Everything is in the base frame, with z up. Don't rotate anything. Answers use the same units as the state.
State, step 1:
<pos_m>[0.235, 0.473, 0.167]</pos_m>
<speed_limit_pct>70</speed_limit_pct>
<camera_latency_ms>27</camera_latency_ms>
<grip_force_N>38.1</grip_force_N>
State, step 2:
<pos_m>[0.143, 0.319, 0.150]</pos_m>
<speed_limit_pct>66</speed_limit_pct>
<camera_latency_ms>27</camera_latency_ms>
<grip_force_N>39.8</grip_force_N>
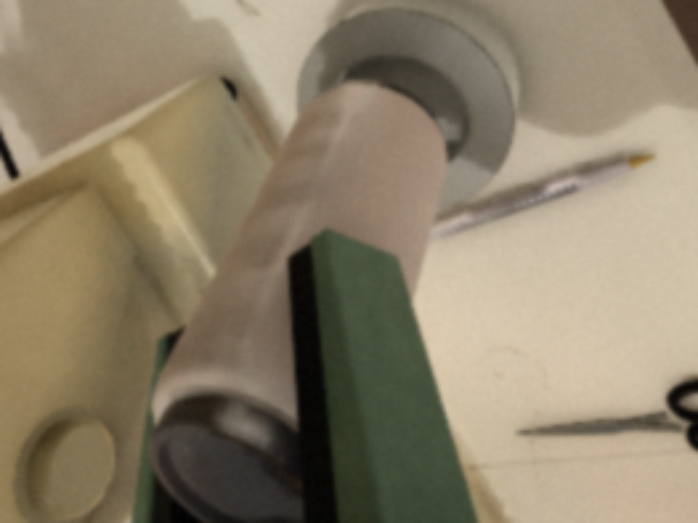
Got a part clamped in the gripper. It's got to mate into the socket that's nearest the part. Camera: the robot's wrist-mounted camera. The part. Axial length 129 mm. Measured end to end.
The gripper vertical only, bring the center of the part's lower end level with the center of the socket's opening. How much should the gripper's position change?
[0.000, 0.000, -0.024]
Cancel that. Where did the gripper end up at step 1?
[0.235, 0.473, 0.167]
